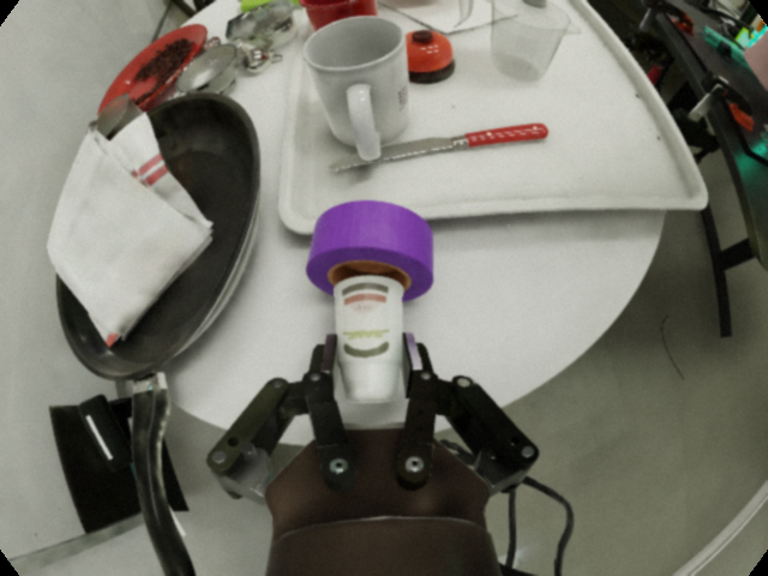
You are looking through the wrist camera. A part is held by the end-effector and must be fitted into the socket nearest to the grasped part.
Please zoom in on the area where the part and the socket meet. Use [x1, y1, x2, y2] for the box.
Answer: [240, 200, 440, 400]
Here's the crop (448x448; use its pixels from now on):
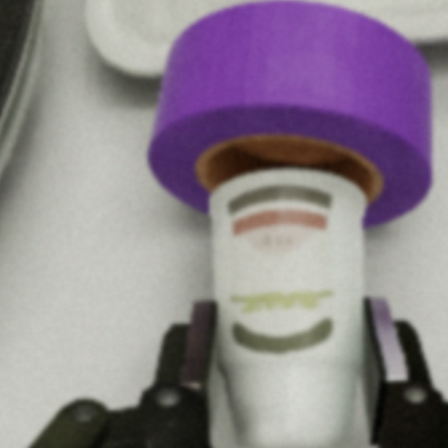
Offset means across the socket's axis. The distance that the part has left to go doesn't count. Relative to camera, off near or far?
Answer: Far
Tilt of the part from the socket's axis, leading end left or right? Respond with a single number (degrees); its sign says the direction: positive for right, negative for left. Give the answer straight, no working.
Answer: -5.8
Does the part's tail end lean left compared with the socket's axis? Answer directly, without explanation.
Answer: no
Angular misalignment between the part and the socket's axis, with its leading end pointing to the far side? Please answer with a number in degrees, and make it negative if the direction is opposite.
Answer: -0.1
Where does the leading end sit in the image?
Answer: (287,201)
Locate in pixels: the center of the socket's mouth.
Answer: (288,181)
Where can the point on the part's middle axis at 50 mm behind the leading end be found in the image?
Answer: (291,376)
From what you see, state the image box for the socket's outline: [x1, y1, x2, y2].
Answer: [204, 139, 374, 214]
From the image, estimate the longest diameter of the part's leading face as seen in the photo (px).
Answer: 156 px
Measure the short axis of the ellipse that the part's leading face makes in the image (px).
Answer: 63 px
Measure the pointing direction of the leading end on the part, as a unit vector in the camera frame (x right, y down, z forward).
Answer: [-0.04, -0.92, 0.40]
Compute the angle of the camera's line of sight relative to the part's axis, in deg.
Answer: 66.6°
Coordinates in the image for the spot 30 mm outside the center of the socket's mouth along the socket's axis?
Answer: (279,283)
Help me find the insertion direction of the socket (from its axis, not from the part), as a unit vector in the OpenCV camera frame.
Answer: [0.07, -0.91, 0.41]
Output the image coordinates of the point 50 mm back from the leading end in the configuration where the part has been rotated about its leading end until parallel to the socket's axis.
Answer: (271,375)
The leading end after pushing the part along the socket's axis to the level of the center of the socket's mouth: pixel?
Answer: (288,188)
